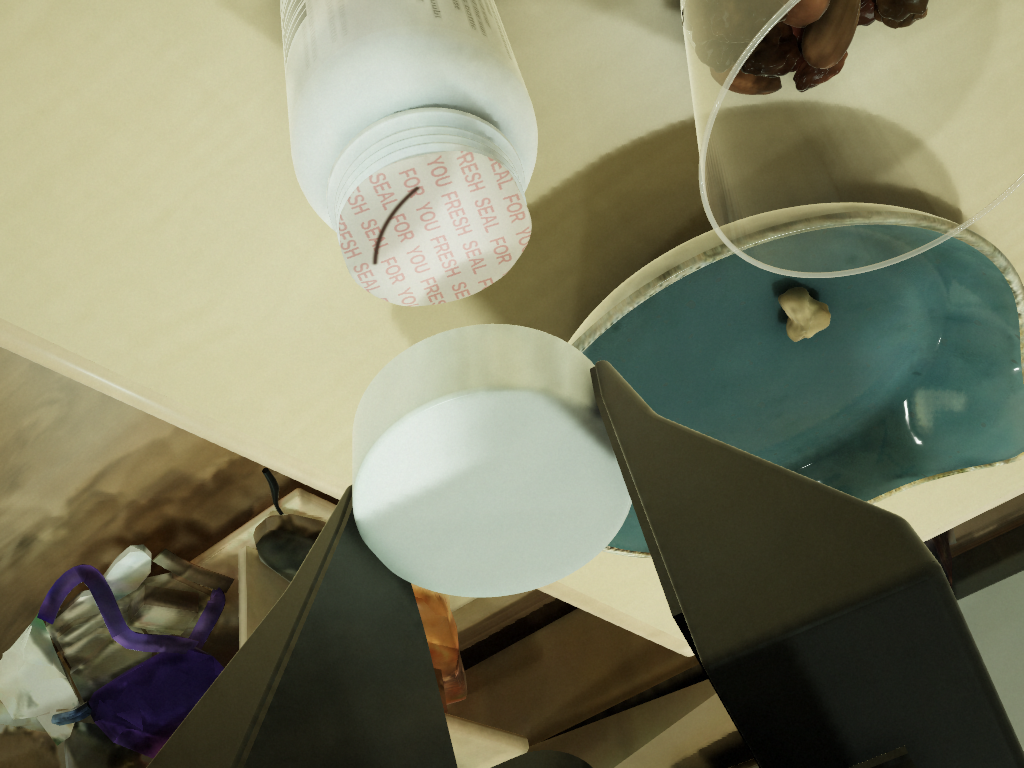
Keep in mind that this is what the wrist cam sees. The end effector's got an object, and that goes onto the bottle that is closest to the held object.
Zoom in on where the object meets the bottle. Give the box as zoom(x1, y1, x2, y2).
zoom(260, 10, 820, 570)
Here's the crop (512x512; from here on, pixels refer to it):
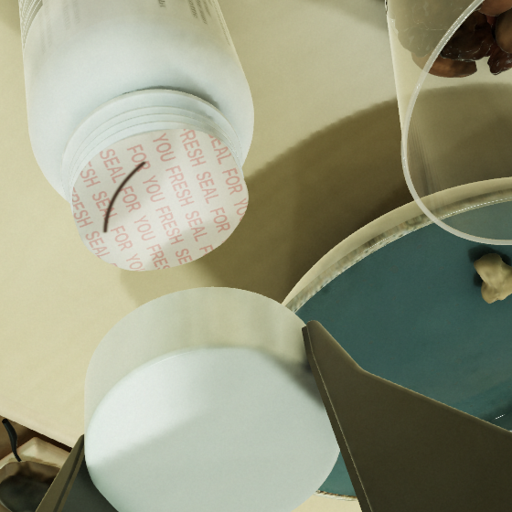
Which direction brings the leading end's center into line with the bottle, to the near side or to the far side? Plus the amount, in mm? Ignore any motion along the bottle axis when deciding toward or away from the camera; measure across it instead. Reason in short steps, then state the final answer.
Leading end at (206, 387), bottle at (163, 206)
Gap along the axis ≈ 40.3 mm
Pushed straight on, it lands at (173, 241)
Its miss has a component of 35.4 px to the far side
Scale that way ≈ 3.58 px/mm
Offset = 35.4 / 3.58 = 9.9 mm
=> near side, 9.9 mm
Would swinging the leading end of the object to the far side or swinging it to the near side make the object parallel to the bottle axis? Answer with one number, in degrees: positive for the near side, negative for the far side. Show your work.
If it were straight, the object would be seen about 53° from end-on
It's seen about 39° from end-on
Its tail end leans 53 - 39 = 14° to the near side, so its leading end points to the far side
=> +14
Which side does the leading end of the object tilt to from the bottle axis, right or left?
right
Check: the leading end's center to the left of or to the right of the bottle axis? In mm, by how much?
right, 0.5 mm
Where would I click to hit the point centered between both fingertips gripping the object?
(215, 404)
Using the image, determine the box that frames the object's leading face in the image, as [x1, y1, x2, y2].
[84, 285, 323, 474]
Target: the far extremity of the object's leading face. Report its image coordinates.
(223, 471)
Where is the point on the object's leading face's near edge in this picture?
(185, 288)
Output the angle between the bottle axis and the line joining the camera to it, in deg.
41°
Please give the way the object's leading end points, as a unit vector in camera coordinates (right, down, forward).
[-0.12, -0.58, 0.80]
